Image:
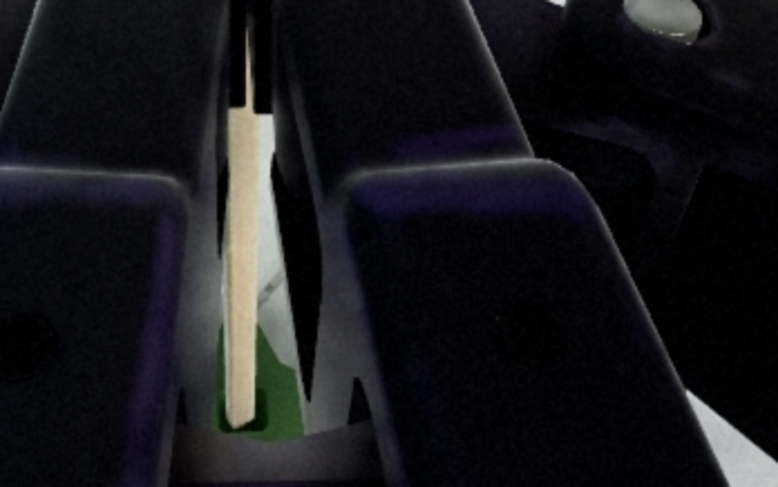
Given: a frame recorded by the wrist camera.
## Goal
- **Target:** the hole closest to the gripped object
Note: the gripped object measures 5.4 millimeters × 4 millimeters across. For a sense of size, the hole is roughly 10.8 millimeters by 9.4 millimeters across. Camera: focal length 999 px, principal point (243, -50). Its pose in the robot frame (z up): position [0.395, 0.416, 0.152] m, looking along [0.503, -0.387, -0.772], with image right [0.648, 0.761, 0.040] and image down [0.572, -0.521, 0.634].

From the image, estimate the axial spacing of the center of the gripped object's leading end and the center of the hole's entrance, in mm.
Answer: 3.9 mm
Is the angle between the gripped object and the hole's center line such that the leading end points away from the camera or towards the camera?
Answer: away
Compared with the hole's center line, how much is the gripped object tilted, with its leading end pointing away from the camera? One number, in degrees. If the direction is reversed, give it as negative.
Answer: 2
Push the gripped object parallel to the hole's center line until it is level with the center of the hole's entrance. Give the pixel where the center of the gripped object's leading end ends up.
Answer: (240, 424)
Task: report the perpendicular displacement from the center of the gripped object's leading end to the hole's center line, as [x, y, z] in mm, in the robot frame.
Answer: [0.4, 0.5, -3.0]
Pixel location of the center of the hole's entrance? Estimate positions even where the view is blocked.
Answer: (242, 409)
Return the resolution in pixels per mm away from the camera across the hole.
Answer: 4.6
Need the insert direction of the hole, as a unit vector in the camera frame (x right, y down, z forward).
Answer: [0.00, 0.77, 0.63]
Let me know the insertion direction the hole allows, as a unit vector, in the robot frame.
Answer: [0.76, -0.65, 0.00]
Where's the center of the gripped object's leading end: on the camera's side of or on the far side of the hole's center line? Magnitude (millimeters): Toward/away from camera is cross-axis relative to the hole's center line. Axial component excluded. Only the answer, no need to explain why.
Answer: camera's side, 3.0 mm
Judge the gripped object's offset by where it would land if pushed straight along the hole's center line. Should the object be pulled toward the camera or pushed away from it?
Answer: pushed
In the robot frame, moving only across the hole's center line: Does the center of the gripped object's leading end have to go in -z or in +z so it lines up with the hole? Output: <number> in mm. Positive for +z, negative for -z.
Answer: -3.0
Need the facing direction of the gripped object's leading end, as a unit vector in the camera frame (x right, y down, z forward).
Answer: [0.00, 0.75, 0.66]
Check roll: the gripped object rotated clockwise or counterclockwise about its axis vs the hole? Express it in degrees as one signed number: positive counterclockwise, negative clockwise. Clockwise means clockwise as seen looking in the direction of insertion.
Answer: 26
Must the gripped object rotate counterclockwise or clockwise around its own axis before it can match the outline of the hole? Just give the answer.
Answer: clockwise
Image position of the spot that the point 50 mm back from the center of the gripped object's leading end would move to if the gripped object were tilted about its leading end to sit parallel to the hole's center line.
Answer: (238, 280)
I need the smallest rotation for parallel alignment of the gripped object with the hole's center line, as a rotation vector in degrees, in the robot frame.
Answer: [-1, -2, 0]
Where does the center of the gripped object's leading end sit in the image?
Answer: (240, 415)
